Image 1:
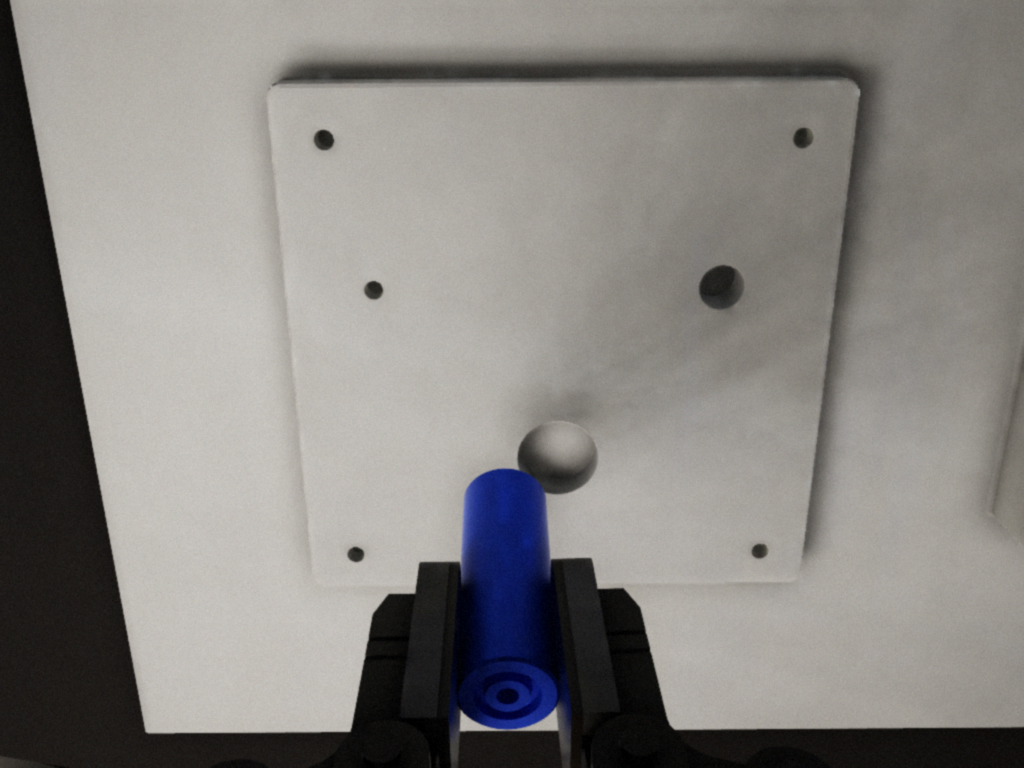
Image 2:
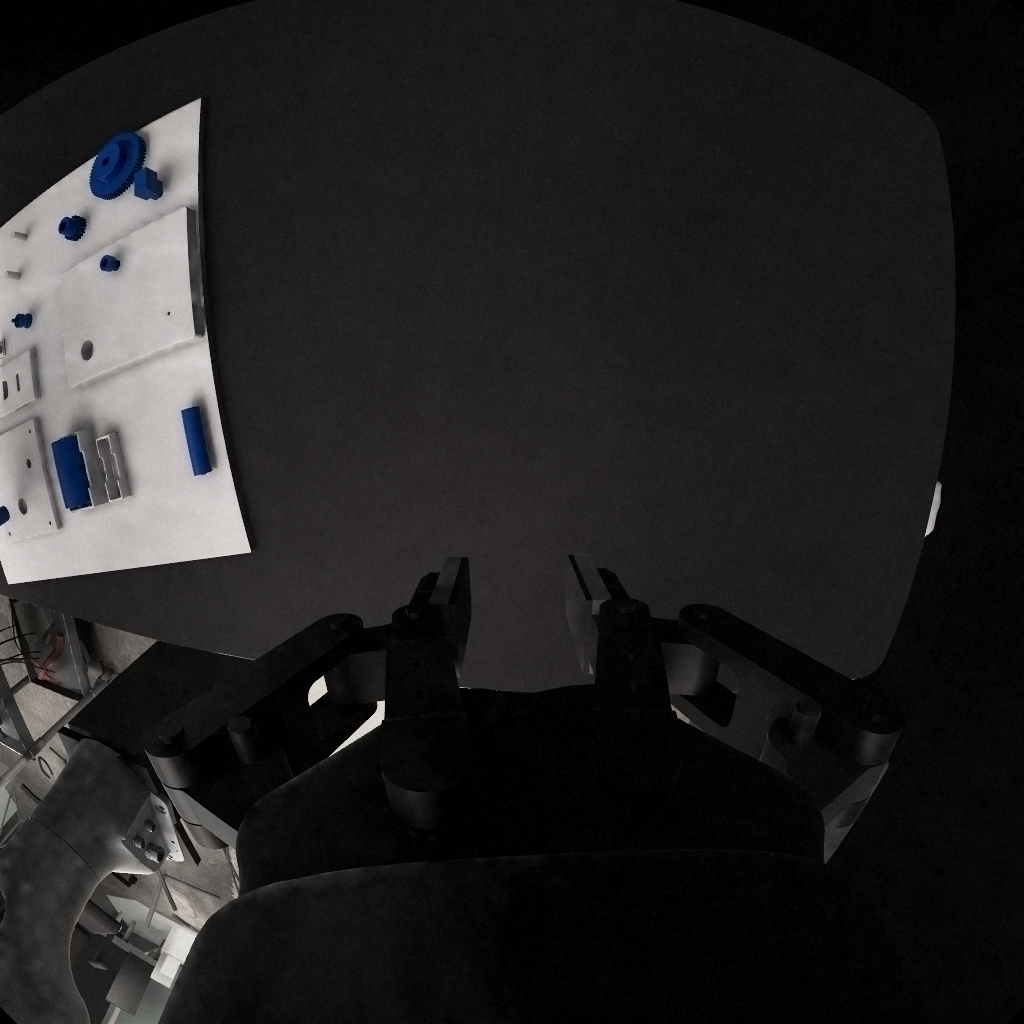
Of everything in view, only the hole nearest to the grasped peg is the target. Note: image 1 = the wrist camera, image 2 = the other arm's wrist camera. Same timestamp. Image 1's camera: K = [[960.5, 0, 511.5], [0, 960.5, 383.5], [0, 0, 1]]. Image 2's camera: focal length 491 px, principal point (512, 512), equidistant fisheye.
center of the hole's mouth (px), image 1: (558, 458)
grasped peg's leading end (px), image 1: (504, 500)
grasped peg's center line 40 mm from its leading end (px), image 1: (507, 653)
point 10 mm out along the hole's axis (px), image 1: (560, 479)
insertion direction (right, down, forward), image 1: [0.00, -0.37, 0.93]
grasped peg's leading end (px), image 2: (5, 513)
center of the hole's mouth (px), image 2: (22, 506)
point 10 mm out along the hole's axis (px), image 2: (15, 508)
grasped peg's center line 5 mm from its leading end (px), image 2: (2, 515)
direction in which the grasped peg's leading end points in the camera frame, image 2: [-0.05, -0.41, 0.91]
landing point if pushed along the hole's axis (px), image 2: (17, 508)
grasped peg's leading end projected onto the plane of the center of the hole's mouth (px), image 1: (505, 460)
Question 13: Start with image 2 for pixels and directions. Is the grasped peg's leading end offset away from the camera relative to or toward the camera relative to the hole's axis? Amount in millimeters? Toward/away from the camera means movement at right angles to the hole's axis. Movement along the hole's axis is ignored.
away, 11.4 mm
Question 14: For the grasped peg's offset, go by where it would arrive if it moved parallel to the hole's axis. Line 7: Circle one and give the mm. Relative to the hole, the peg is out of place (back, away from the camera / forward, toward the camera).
Back, away from the camera, 11.4 mm
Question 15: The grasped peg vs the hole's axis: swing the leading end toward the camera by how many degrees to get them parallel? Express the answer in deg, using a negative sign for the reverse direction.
0
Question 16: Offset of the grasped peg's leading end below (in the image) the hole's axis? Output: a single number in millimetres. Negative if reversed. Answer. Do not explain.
0.2
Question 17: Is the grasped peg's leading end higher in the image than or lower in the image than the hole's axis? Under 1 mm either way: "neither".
neither
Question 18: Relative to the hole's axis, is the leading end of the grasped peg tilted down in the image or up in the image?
up
